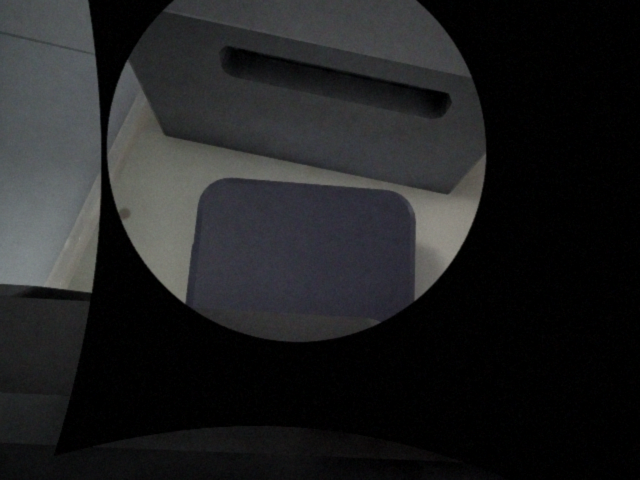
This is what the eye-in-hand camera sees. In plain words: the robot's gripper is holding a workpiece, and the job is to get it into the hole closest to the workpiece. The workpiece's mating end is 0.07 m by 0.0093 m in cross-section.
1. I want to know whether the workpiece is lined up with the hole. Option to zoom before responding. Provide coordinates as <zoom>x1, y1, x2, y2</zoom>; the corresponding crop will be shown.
<zoom>200, 0, 590, 390</zoom>
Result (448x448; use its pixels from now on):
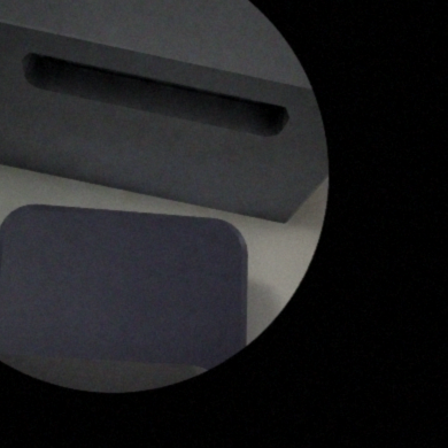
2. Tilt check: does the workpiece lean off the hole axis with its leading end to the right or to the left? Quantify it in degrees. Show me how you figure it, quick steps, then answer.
Leading end at (125, 213)
30 mm back along its center line: (119, 317)
If it were straight, that would be at (104, 312)
The difference has a component of 16.1 px to the right
At about 3.69 px/mm, that's 16.1 / 3.69 = 4.4 mm
Its back end leans asin(4.4 / 30) = 8° that way, so its leading end points to the left
Answer: left, 8 degrees
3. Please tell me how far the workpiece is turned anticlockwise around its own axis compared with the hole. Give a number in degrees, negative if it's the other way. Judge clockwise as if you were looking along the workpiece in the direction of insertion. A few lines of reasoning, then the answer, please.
Across its leading end, its midline runs from (20, 205) to (227, 220)
Matched to the hole, that would run from (20, 205) to (227, 220)
So it's rolled about 0°
Answer: 0
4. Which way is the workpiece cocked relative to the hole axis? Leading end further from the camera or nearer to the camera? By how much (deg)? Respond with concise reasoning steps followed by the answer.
If it were straight, the workpiece would be seen about 63° from end-on
It's seen about 72° from end-on
Its back end leans 72 - 63 = 9° further from the camera, so its leading end points nearer to the camera
Answer: nearer, 9 degrees
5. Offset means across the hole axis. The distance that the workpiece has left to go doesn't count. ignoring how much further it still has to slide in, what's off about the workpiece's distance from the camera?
it's too far
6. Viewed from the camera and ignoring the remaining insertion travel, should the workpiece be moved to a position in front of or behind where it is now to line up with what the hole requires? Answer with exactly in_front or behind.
in_front
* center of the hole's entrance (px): (155, 97)
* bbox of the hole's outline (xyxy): [19, 49, 294, 139]
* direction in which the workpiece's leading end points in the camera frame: [0.05, -0.98, 0.17]
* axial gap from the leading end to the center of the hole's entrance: 28.7 mm
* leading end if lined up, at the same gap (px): (136, 186)
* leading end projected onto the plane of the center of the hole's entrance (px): (143, 130)
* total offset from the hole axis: 15.8 mm
